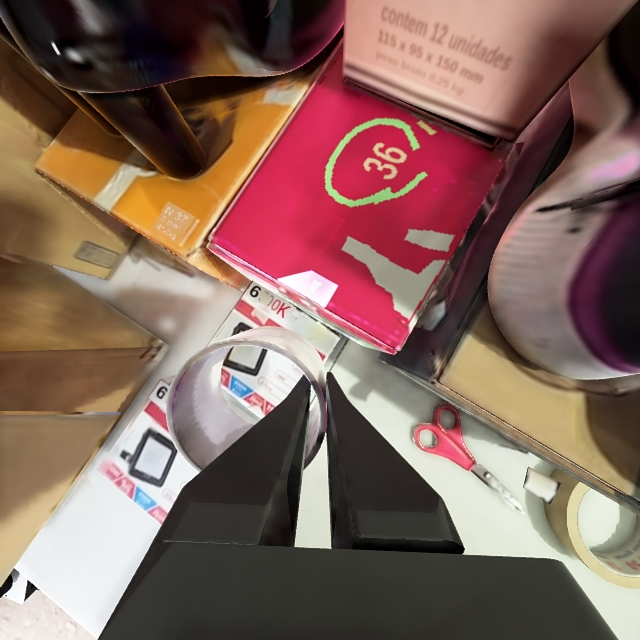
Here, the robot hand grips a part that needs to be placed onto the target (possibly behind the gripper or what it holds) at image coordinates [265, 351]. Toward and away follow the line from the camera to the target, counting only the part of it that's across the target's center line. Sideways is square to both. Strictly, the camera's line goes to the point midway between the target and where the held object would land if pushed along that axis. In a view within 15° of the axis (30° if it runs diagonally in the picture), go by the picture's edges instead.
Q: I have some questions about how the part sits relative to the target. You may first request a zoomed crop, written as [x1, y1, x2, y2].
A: [160, 160, 490, 490]
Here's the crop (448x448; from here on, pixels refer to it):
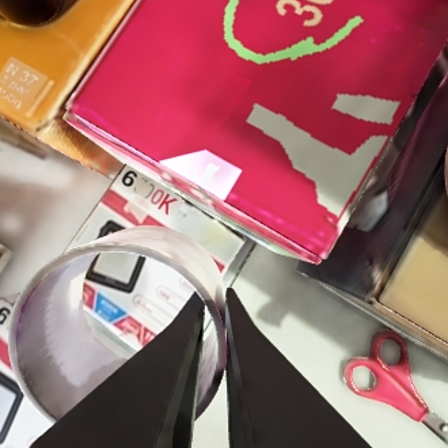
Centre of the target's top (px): (143, 260)
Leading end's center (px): (150, 299)
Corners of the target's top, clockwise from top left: (126, 159), (247, 238), (162, 371), (40, 282)
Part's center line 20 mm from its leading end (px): (138, 317)
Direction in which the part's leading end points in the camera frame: [0.02, -0.10, 0.99]

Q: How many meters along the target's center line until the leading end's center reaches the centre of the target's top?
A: Hard to tell from this far: roughly 0.0250 to 0.0450 m. A closer look would help.
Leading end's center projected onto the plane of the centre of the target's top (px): (169, 286)
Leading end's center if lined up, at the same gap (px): (117, 265)
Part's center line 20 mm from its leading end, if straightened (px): (137, 308)

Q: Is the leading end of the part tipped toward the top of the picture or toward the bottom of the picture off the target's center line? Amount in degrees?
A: 12° up

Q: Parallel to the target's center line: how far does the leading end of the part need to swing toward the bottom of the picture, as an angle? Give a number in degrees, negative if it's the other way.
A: 12

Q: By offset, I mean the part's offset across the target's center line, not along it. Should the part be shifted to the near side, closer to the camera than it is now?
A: No

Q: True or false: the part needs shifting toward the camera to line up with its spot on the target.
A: False
